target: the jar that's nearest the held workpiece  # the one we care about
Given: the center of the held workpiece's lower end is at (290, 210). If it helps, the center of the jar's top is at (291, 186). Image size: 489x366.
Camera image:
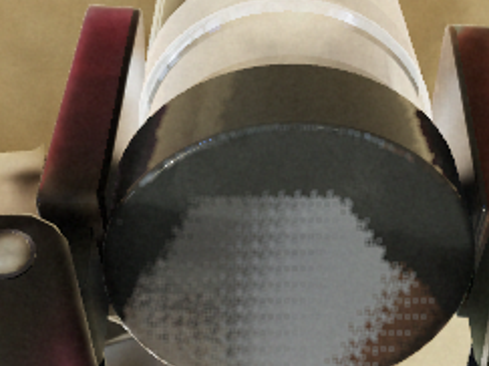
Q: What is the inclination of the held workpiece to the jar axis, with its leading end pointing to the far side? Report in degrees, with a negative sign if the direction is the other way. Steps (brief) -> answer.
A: If it were straight, the held workpiece would be seen about 37° from end-on
It's seen about 40° from end-on
Its tail end leans 40 - 37 = 3° to the far side, so its leading end points to the near side
So: -3

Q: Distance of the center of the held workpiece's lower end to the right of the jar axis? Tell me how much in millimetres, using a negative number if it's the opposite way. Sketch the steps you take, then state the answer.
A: Leading end at (290, 210), jar at (291, 186)
Gap along the axis ≈ 5.2 mm
Pushed straight on, it lands at (288, 187)
Its miss has a component of 2.2 px left
Scale that way ≈ 7.5 px/mm
Offset = 2.2 / 7.5 = 0.3 mm
So: -0.3

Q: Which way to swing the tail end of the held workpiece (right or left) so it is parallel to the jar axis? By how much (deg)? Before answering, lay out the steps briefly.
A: Leading end at (290, 210)
10 mm back along its center line: (292, 263)
If it were straight, that would be at (292, 259)
The difference has a component of 0.3 px right
At about 8.3 px/mm, that's 0.3 / 8.3 = 0.0 mm
Its tail end leans asin(0.0 / 10) = 0° that way
So: 0°

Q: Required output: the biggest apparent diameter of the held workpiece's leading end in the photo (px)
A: 347

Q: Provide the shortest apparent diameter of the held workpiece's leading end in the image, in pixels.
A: 264

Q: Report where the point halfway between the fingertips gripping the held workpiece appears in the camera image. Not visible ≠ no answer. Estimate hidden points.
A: (291, 58)

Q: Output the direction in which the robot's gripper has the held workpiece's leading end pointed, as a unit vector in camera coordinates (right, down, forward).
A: [-0.11, -0.64, 0.76]

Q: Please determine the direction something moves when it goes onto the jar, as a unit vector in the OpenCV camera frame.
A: [-0.11, -0.59, 0.80]
